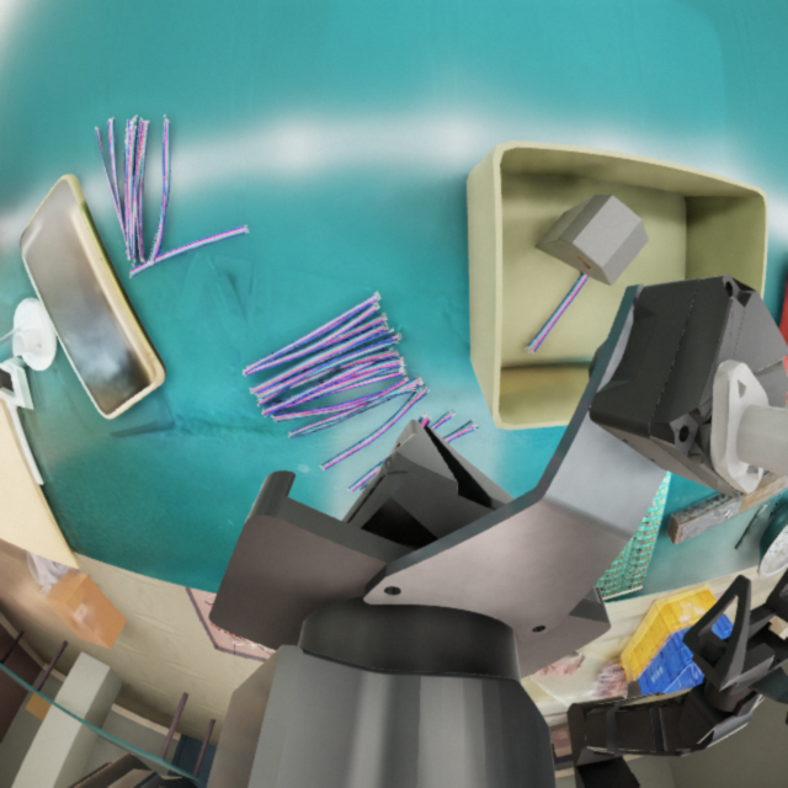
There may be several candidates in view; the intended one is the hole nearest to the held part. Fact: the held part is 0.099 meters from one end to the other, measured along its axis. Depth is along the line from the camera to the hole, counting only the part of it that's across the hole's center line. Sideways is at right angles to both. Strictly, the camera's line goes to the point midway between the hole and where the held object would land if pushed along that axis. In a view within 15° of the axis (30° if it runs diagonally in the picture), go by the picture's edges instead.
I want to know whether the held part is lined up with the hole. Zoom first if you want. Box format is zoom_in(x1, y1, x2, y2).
zoom_in(360, 210, 620, 470)
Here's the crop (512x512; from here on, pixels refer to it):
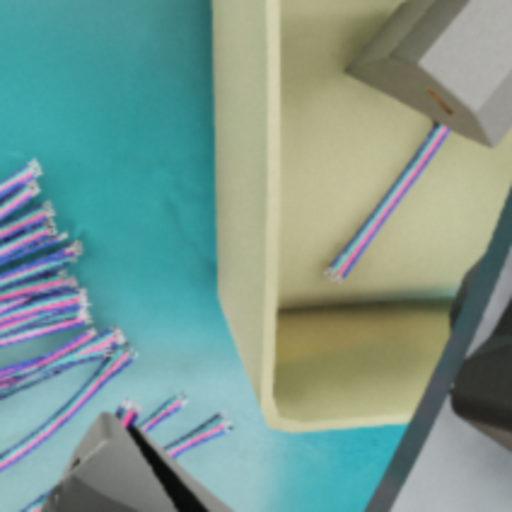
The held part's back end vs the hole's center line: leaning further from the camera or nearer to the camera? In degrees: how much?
Nearer, 7.1 degrees
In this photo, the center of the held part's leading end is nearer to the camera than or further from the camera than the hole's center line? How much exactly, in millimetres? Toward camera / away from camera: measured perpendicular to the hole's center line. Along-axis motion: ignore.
Unclear from this view: probably between 9.0 mm nearer and 2.0 mm further. I'd look again from closer, or from another side.
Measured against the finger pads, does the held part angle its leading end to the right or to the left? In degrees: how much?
Can't tell exactly from this view: somewhere between 5.0 degrees left and 28.0 degrees right. I'd look again from closer, or from another side.
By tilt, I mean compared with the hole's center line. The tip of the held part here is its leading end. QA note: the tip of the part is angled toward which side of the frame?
Left
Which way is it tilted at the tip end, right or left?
left
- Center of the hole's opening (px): x=440, y=102
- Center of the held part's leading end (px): x=134, y=402
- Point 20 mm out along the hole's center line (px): x=384, y=168
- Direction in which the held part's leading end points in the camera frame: [0.50, -0.84, -0.21]
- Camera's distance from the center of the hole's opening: 17.4 cm
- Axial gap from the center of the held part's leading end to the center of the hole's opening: 96.1 mm
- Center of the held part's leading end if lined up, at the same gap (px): x=162, y=415
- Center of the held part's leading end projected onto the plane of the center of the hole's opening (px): x=421, y=75
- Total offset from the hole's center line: 9.8 mm
